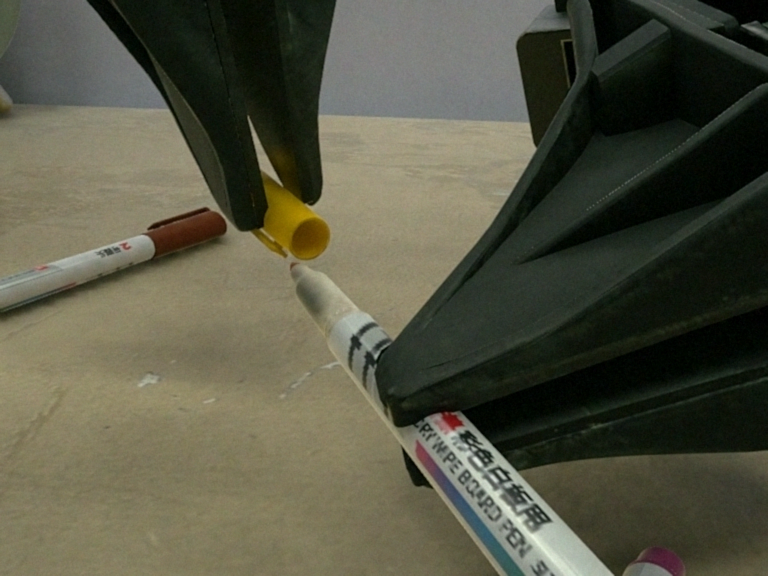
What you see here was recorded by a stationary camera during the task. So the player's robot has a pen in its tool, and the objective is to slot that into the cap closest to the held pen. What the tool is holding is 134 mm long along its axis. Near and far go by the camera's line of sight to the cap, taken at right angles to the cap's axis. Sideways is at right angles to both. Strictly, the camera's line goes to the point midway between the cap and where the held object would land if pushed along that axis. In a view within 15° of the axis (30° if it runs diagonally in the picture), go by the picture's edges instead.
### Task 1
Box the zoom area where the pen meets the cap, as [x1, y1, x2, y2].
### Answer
[180, 170, 360, 350]
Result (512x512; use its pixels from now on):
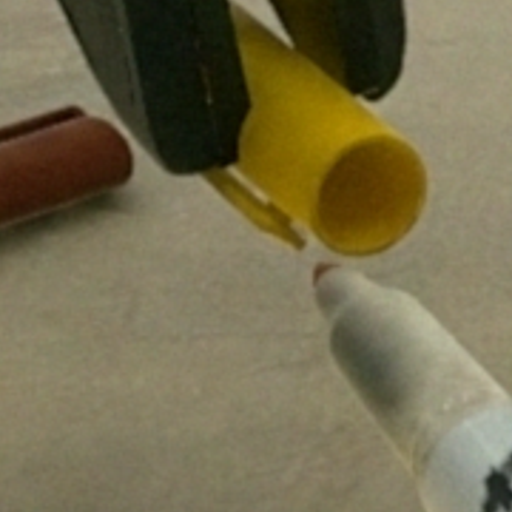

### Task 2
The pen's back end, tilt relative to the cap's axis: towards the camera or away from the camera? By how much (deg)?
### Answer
Towards, 5.6 deg

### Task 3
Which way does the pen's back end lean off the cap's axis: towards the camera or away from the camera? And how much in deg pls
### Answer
Towards, 5.6 deg

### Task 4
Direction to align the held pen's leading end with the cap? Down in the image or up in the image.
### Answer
Up

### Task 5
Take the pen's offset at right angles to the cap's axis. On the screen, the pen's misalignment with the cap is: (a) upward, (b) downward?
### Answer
(b) downward

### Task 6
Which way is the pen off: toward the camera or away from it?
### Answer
Toward the camera, 3.8 mm.

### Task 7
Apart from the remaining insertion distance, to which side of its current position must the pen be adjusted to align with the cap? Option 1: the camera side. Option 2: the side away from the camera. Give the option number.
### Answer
2
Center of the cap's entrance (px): x=369, y=196
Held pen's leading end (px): x=320, y=268
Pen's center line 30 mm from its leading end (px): x=466, y=441
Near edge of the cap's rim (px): x=334, y=164
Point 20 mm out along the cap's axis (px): x=488, y=297
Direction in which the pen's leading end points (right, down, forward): [-0.42, -0.41, 0.81]
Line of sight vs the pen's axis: 30.4 deg
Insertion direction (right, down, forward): [-0.51, -0.42, 0.75]
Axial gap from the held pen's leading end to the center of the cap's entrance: 6.9 mm
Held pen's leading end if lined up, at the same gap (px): x=408, y=229
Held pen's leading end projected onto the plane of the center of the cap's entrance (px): x=283, y=234
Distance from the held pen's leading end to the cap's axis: 7.9 mm
